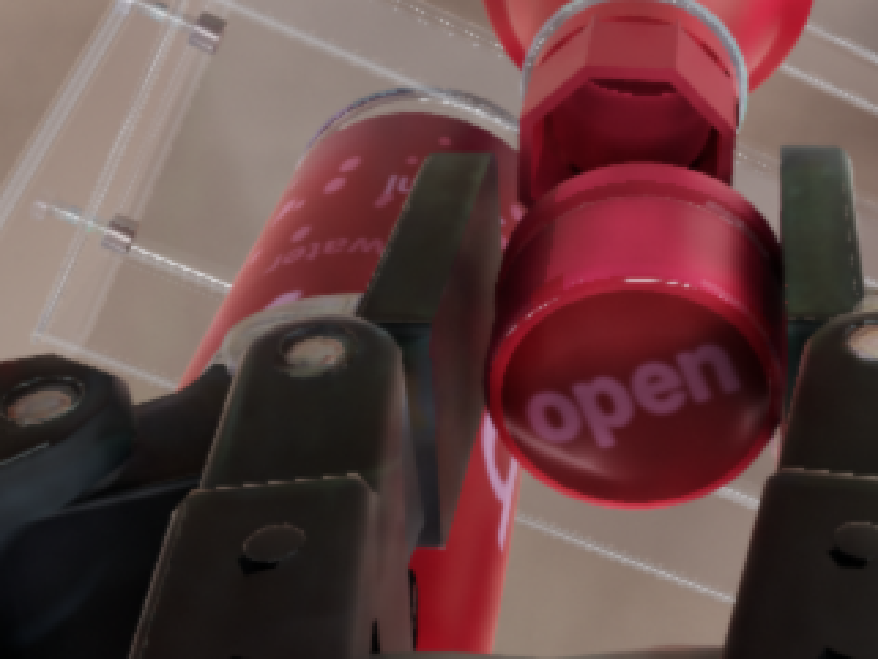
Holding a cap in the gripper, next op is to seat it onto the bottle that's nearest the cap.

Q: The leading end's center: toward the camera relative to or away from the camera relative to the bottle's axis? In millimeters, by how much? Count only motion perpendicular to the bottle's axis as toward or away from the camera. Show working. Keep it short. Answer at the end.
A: Leading end at (644, 286), bottle at (625, 165)
Gap along the axis ≈ 9.0 mm
Pushed straight on, it lands at (647, 241)
Its miss has a component of 74.7 px away from the camera
Scale that way ≈ 8.42 px/mm
Offset = 74.7 / 8.42 = 8.9 mm
=> 8.9 mm away

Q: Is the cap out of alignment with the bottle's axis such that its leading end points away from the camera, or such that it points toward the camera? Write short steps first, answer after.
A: Leading end at (644, 286)
10 mm back along its center line: (639, 348)
If it were straight, that would be at (640, 342)
The difference has a component of 6.8 px away from the camera
At about 9.01 px/mm, that's 6.8 / 9.01 = 0.8 mm
Its back end leans asin(0.8 / 10) = 5° that way, so its leading end points toward the camera
=> Toward

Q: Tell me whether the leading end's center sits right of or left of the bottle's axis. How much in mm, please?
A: 3.1 mm right
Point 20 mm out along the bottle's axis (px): (614, 263)
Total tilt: 4°
